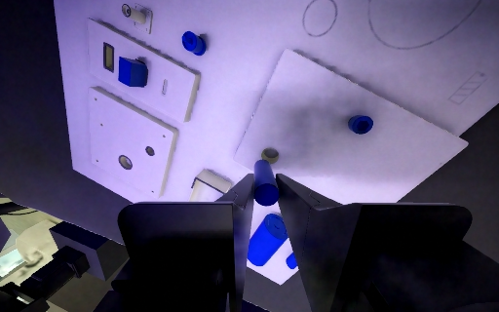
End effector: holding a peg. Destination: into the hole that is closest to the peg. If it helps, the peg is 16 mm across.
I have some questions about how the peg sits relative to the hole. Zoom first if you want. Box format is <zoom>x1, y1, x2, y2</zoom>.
<zoom>220, 120, 320, 220</zoom>
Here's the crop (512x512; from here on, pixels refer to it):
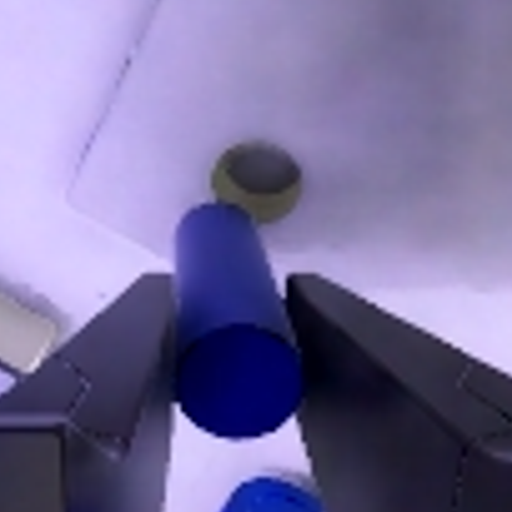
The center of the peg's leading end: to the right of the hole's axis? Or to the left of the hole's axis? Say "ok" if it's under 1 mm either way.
left
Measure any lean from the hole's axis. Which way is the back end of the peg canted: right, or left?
It's canted right.
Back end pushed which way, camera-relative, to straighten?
Away from the camera.
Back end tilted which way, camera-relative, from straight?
Toward the camera.
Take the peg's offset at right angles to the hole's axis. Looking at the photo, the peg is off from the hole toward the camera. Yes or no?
No
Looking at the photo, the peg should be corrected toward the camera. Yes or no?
Yes
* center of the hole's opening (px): [256, 183]
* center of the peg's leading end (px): [216, 241]
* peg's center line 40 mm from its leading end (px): [233, 346]
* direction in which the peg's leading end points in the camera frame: [0.03, -0.28, 0.96]
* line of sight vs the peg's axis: 21 deg
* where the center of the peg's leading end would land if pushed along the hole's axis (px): [223, 221]
